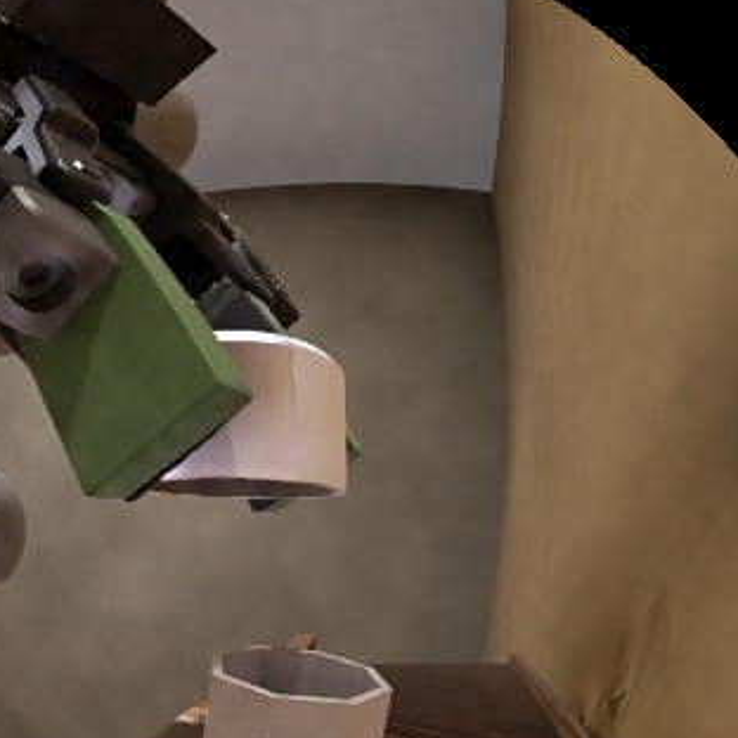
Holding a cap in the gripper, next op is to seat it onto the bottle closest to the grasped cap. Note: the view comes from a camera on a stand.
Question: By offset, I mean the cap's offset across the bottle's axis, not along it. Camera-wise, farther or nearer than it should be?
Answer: Farther
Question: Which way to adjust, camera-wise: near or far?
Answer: Near.
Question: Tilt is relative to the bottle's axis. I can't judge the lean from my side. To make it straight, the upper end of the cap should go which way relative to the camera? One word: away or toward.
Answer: toward
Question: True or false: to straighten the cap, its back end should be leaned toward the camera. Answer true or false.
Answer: true
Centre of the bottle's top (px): (298, 670)
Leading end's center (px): (238, 490)
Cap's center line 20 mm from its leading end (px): (237, 367)
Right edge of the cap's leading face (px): (345, 494)
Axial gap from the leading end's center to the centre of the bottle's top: 25.2 mm
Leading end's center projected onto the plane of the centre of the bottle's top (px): (226, 648)
